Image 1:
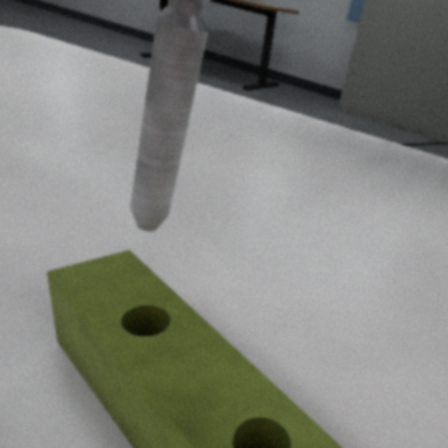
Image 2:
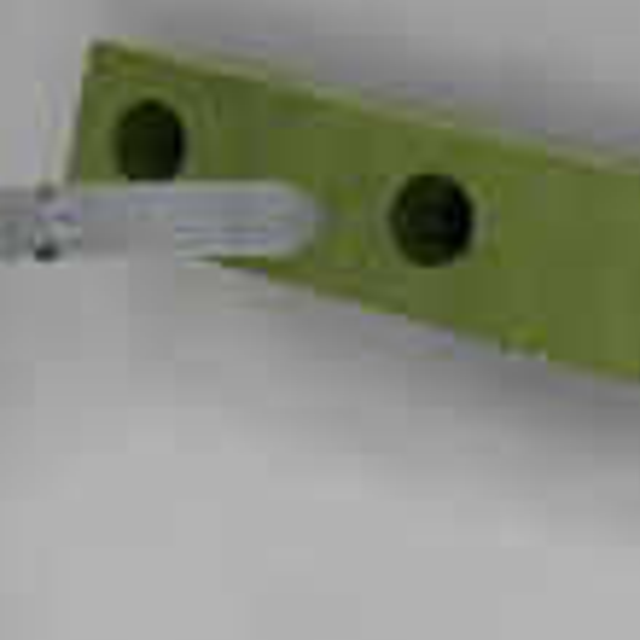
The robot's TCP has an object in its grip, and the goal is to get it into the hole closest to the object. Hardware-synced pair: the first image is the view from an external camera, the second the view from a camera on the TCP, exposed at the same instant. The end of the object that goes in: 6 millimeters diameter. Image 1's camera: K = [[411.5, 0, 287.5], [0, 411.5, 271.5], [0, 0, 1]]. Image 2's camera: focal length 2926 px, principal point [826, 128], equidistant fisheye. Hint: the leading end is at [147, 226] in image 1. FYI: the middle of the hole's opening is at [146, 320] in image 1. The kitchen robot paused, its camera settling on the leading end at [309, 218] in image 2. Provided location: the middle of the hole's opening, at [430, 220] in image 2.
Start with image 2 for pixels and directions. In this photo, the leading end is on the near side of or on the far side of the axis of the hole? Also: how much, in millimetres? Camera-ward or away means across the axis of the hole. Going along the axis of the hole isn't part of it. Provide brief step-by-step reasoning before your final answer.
Image 2: leading end at [309, 218], hole at [430, 220]
Image 1: leading end at [147, 226], hole at [146, 320]
Let g be the gap along the axis, d the offset away from image 2's camera, and s the offset downward in image 2
s ≈ -0.1 mm
In image 2 it looks 10.4 mm out along the axis: 0.51 g + 0.86 d = 10.4
In image 1 it looks 15.2 mm out along the axis: 0.75 g - 0.48 d + 0.45 s = 15.2
Solving: g = 20.3 mm, d = 0.0 mm
Final answer: 0.0 mm

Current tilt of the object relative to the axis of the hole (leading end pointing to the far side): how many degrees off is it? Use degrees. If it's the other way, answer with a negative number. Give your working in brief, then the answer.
If it were straight, the object would be seen about 33° from end-on
It's seen about 42° from end-on
Its back end leans 42 - 33 = 9° to the far side, so its leading end points to the near side
Final answer: -9

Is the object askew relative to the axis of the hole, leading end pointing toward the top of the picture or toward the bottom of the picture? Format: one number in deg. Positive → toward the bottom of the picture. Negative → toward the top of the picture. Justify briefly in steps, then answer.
Leading end at [309, 218]
30 mm back along its center line: [51, 223]
If it were straight, that would be at [99, 215]
The difference has a component of 7.9 px toward the bottom of the picture
At about 12.97 px/mm, that's 7.9 / 12.97 = 0.6 mm
Its back end leans asin(0.6 / 30) = 1° that way, so its leading end points toward the top of the picture
Final answer: -1

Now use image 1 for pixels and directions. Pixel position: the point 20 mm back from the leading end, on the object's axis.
[168, 107]

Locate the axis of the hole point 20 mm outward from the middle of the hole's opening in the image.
[147, 228]

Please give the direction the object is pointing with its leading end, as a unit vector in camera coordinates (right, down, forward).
[-0.34, 0.74, 0.58]

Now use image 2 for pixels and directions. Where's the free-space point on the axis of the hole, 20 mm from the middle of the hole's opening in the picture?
[312, 219]

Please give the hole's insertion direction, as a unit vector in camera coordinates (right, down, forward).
[0.38, 0.03, 0.92]

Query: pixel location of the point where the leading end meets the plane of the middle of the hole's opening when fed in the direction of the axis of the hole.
[429, 219]

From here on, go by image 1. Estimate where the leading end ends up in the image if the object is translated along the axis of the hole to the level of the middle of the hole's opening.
[146, 320]
